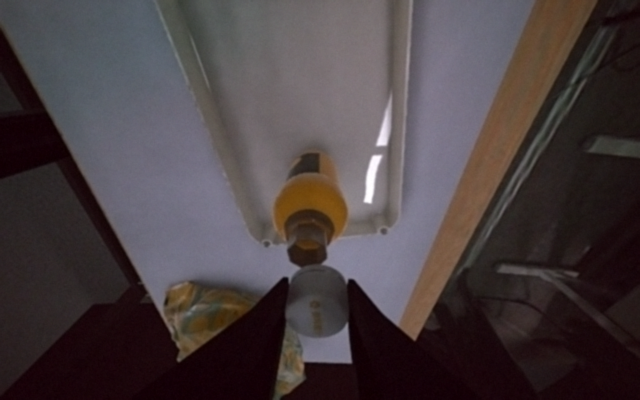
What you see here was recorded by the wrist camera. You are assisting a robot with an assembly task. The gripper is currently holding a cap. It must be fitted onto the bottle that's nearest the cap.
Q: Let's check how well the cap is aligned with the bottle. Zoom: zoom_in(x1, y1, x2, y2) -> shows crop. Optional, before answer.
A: zoom_in(230, 200, 390, 360)
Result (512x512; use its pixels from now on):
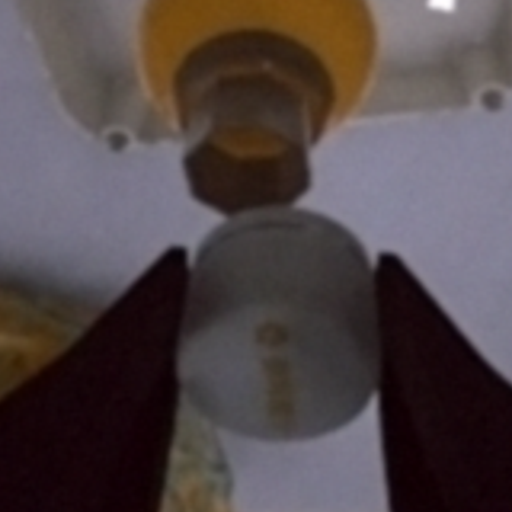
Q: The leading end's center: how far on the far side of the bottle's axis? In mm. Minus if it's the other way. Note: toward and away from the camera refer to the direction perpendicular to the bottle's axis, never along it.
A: 3.6
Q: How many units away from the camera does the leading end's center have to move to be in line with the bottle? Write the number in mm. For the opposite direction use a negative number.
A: -3.6
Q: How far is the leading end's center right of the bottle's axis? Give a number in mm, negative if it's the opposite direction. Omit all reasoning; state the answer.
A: 7.0
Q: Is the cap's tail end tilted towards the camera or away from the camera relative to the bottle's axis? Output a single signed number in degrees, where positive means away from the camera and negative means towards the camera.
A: -5
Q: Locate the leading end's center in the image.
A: [281, 276]
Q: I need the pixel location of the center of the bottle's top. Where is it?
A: [247, 174]
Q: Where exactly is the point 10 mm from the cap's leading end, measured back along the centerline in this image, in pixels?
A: [280, 326]
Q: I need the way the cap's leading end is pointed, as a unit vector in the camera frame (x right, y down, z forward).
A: [0.02, -0.42, 0.91]
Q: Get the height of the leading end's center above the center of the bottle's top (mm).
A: 19.7
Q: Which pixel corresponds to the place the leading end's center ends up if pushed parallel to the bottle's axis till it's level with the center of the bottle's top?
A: [283, 189]
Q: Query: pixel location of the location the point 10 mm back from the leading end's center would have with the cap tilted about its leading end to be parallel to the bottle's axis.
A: [281, 330]
